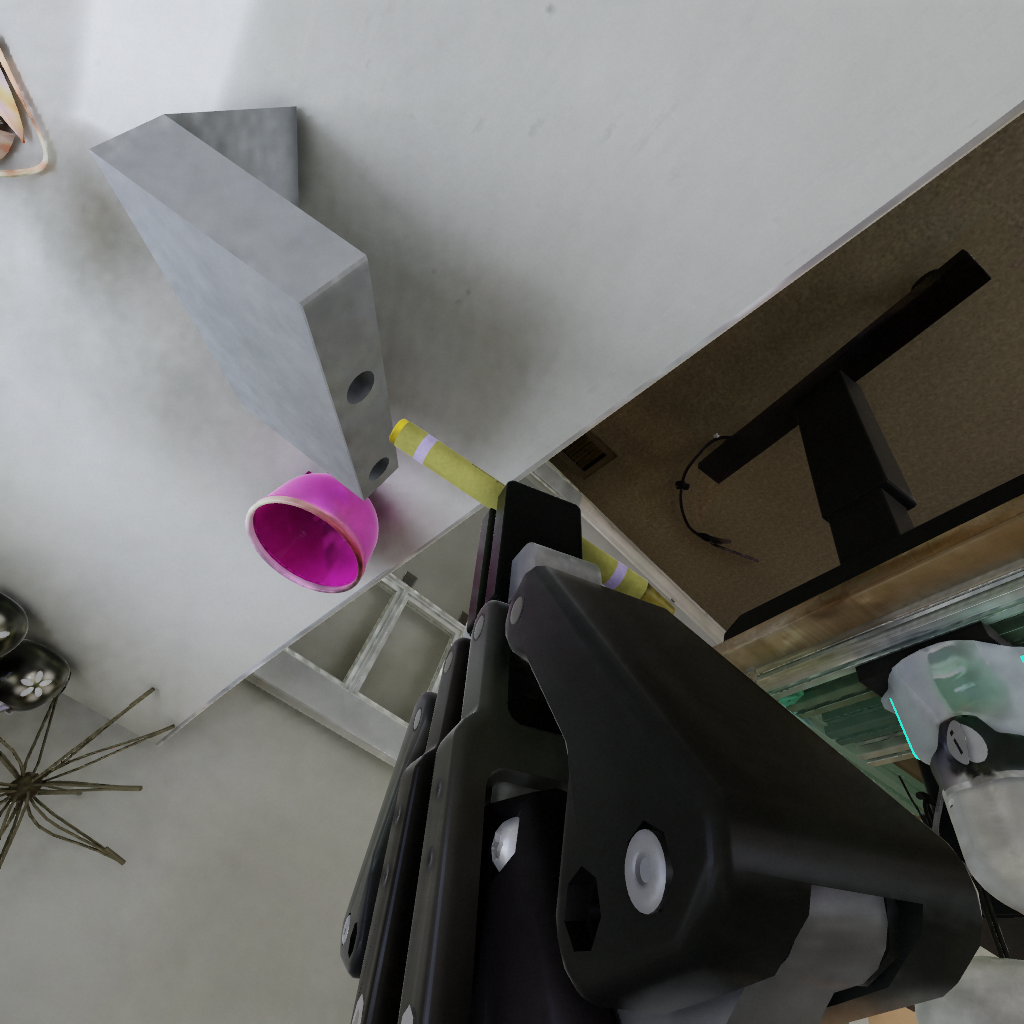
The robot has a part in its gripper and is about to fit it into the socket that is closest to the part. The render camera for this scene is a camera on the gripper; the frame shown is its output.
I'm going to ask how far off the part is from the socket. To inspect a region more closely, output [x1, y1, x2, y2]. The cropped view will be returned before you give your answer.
[340, 330, 540, 530]
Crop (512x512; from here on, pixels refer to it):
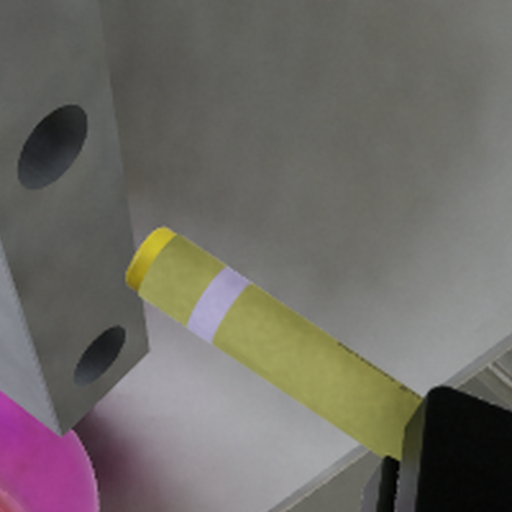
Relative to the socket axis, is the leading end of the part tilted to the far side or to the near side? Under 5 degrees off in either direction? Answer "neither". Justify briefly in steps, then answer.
If it were straight, the part would be seen about 66° from end-on
It's seen about 77° from end-on
Its rear end leans 77 - 66 = 11° to the far side, so its leading end points to the near side
Answer: near side
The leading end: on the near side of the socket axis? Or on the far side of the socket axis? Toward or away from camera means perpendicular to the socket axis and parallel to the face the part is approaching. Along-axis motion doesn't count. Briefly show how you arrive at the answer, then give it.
Leading end at (143, 254), socket at (53, 147)
Gap along the axis ≈ 14.0 mm
Pushed straight in, it lands at (44, 179)
Its miss has a component of 11.8 px to the far side
Scale that way ≈ 4.85 px/mm
Offset = 11.8 / 4.85 = 2.4 mm
Answer: far side
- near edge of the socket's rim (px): (32, 131)
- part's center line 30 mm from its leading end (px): (380, 412)
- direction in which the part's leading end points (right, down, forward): [-0.83, -0.56, -0.05]
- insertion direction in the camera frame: [-0.79, -0.59, 0.14]
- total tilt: 11 degrees
